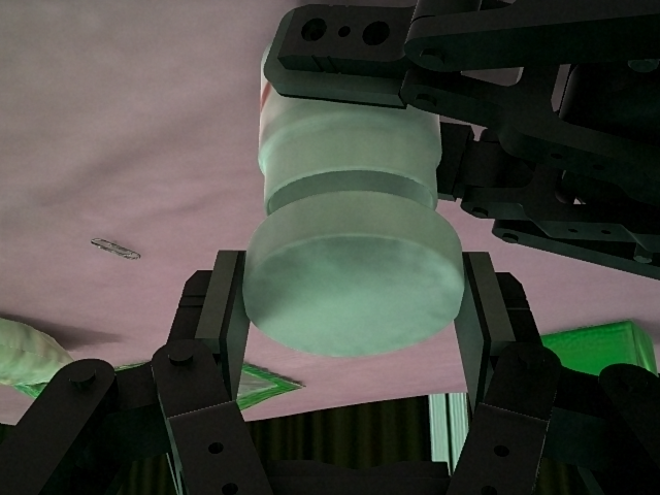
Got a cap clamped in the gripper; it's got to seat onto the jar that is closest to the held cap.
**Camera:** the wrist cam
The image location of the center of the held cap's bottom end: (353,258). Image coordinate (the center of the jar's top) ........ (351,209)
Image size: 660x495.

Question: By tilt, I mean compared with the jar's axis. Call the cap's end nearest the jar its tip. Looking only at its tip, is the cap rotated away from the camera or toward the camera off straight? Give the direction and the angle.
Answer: Away from the camera, 15°
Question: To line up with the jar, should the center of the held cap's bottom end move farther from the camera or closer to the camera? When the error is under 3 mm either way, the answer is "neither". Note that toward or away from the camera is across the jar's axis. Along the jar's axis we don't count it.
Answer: neither
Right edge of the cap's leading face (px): (461,256)
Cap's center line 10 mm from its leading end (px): (354,291)
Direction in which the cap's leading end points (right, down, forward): [0.00, -0.80, 0.60]
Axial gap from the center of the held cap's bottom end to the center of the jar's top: 14.9 mm
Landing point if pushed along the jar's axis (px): (352,205)
